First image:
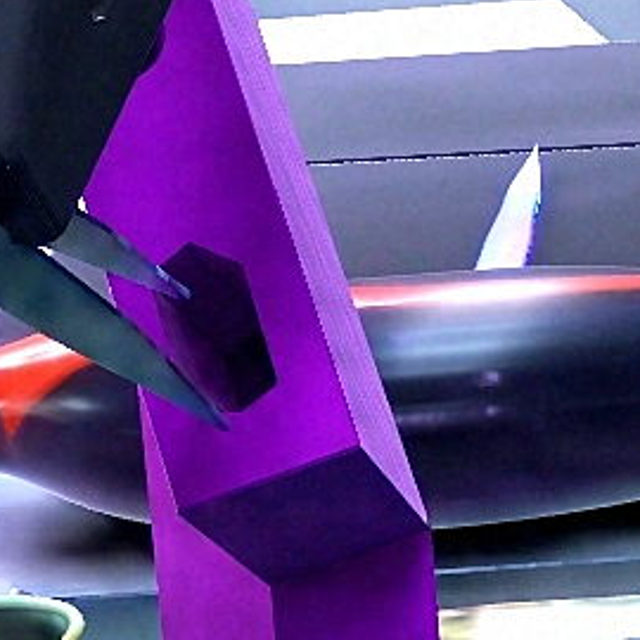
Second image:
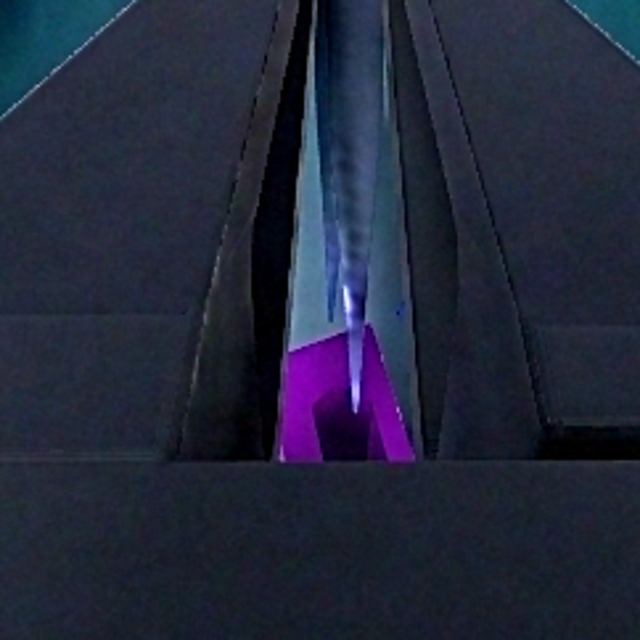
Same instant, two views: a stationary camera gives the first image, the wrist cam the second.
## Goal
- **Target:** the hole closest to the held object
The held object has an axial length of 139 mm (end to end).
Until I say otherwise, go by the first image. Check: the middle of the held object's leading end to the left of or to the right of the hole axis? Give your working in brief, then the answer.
Leading end at (207,360), hole at (211,327)
Gap along the axis ≈ 10.1 mm
Pushed straight in, it lands at (230,385)
Its miss has a component of 18.5 px to the right
Scale that way ≈ 9.79 px/mm
Offset = 18.5 / 9.79 = 1.9 mm
=> Right
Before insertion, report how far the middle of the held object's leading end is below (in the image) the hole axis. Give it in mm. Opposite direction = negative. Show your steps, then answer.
Leading end at (207,360), hole at (211,327)
Gap along the axis ≈ 10.1 mm
Pushed straight in, it lands at (230,385)
Its miss has a component of 58.9 px toward the bottom of the picture
Scale that way ≈ 9.78 px/mm
Offset = 58.9 / 9.78 = 6.0 mm
=> 6.0
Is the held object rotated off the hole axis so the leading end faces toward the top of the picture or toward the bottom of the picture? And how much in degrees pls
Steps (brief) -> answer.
Leading end at (207,360)
50 mm back along its center line: (71,274)
If it were straight, that would be at (63,211)
The difference has a component of 63.3 px toward the bottom of the picture
At about 12.16 px/mm, that's 63.3 / 12.16 = 5.2 mm
Its rear end leans asin(5.2 / 50) = 6° that way, so its leading end points toward the top of the picture
=> 6° up
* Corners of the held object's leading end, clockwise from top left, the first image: (180,295), (191,291), (234,427), (223,431)
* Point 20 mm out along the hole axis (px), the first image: (163,274)
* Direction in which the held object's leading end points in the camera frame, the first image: [0.21, 0.24, 0.95]
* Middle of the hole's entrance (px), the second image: (353,452)
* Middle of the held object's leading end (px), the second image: (342,362)
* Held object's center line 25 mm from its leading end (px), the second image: (344,230)
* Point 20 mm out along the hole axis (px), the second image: (357,363)
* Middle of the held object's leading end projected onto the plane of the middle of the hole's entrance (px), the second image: (341,406)
